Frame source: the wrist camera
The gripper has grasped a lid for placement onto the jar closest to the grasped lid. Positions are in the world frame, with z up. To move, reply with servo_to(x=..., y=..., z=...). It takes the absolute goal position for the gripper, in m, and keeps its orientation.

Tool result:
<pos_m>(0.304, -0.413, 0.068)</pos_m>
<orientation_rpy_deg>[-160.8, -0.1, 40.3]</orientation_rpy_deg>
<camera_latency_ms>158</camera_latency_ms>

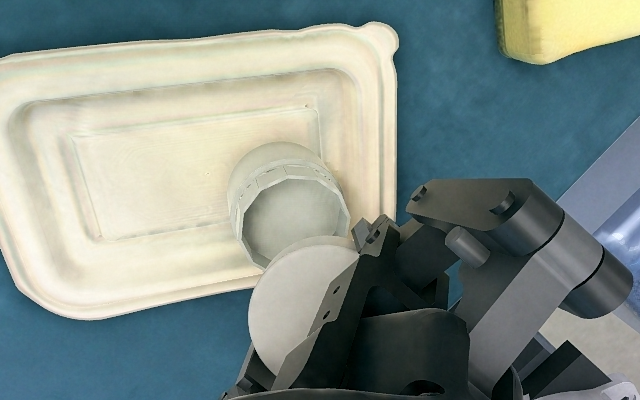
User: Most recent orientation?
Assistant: [-160.8, -0.1, 40.3]
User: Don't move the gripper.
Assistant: servo_to(x=0.304, y=-0.413, z=0.068)
